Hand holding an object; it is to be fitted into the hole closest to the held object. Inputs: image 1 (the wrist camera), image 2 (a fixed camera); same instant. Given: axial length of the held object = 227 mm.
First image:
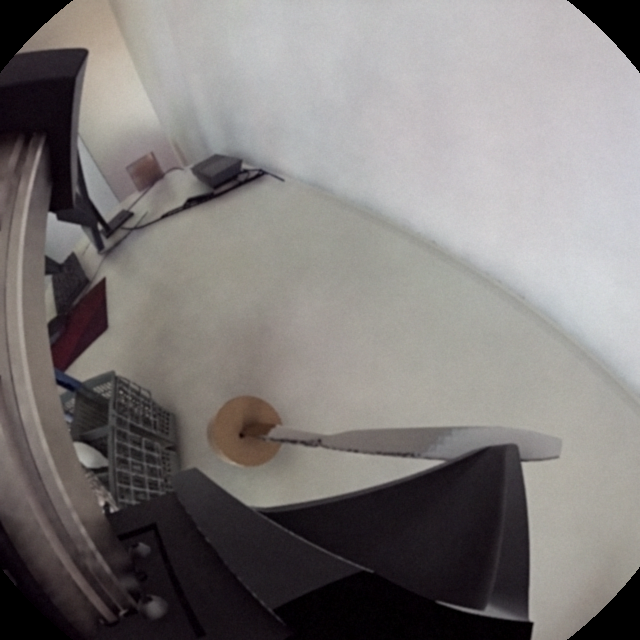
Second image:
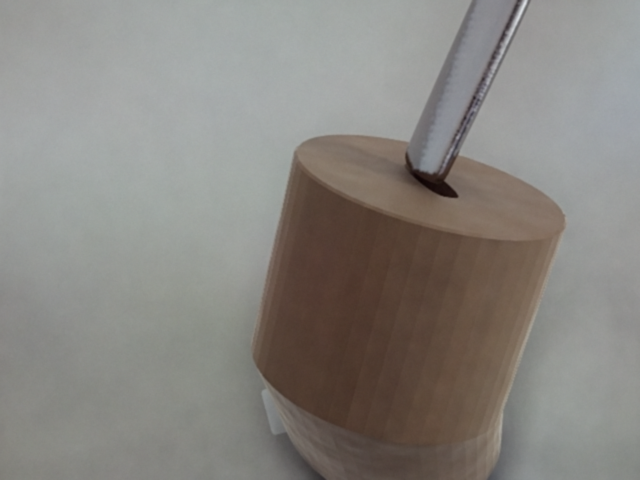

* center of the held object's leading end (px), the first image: (248, 428)
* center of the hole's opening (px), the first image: (249, 430)
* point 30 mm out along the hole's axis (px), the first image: (259, 428)
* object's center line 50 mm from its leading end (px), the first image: (271, 432)
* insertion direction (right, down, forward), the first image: [-0.49, 0.43, 0.76]
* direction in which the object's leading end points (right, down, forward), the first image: [-0.57, 0.27, 0.78]
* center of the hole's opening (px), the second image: (430, 180)
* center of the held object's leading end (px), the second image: (421, 173)
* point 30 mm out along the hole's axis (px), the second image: (465, 54)
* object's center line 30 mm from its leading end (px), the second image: (476, 51)
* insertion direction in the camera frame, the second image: [-0.22, 0.91, 0.35]
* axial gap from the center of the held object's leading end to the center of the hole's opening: 1.5 mm
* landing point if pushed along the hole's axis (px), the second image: (419, 179)
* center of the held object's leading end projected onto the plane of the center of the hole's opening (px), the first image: (247, 428)
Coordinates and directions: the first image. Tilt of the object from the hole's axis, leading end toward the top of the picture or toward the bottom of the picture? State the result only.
up
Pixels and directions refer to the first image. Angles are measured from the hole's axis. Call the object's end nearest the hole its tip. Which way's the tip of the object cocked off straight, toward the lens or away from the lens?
Toward
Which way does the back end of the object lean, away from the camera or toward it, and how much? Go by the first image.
Away from the camera, 2.2 degrees.
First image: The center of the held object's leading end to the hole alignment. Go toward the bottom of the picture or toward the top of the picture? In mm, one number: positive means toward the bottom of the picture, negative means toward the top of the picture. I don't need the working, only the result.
+2.9
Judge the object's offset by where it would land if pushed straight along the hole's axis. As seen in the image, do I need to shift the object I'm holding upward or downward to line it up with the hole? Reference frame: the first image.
downward
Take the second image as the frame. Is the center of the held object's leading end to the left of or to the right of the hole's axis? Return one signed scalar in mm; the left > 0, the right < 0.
+2.5
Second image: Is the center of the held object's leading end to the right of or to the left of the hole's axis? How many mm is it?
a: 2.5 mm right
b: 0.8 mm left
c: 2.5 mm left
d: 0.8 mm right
c
